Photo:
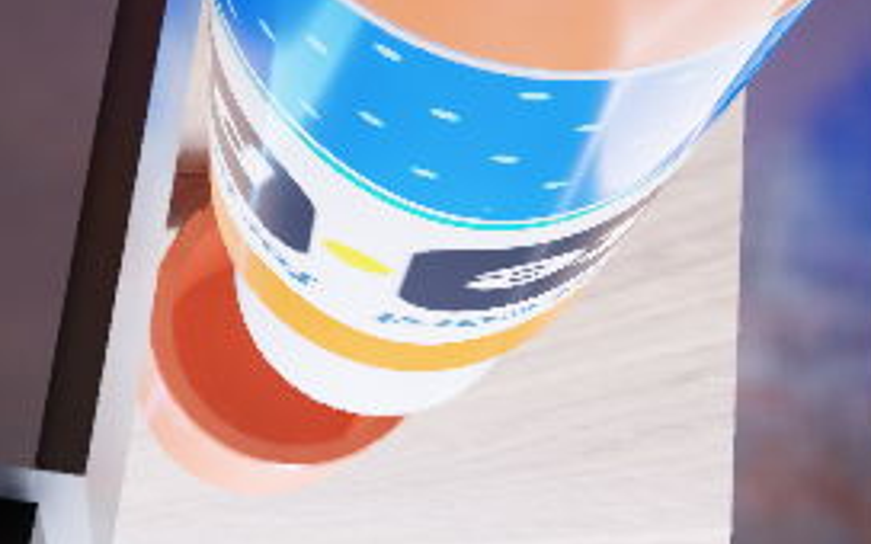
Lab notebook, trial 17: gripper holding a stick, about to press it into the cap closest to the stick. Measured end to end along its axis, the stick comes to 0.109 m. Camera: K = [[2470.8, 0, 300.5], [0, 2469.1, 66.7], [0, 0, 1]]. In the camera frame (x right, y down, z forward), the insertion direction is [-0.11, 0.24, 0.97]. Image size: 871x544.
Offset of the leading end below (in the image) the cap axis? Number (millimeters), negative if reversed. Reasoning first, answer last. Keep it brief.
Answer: Leading end at [380, 270], cap at [296, 319]
Gap along the axis ≈ 35.4 mm
Pushed straight in, it lands at [323, 336]
Its miss has a component of 16.0 px down in the image
Scale that way ≈ 11.74 px/mm
Offset = 16.0 / 11.74 = 1.4 mm
Answer: 1.4

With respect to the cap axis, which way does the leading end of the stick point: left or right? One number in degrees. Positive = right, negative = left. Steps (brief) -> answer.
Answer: Leading end at [380, 270]
50 mm back along its center line: [441, 89]
If it were straight, that would be at [514, 116]
The difference has a component of 71.5 px left
At about 19.21 px/mm, that's 71.5 / 19.21 = 3.7 mm
Its tail end leans asin(3.7 / 50) = 4° that way, so its leading end points right
Answer: 4

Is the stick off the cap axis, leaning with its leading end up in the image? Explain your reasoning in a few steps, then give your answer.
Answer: Leading end at [380, 270]
50 mm back along its center line: [441, 89]
If it were straight, that would be at [514, 116]
The difference has a component of 25.6 px up in the image
At about 18.95 px/mm, that's 25.6 / 18.95 = 1.4 mm
Its tail end leans asin(1.4 / 50) = 2° that way, so its leading end points down in the image
Answer: no

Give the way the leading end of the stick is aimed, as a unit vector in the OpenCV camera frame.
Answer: [-0.03, 0.26, 0.96]

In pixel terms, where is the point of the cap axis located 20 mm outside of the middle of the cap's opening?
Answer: [323, 283]

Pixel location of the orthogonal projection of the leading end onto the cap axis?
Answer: [348, 250]
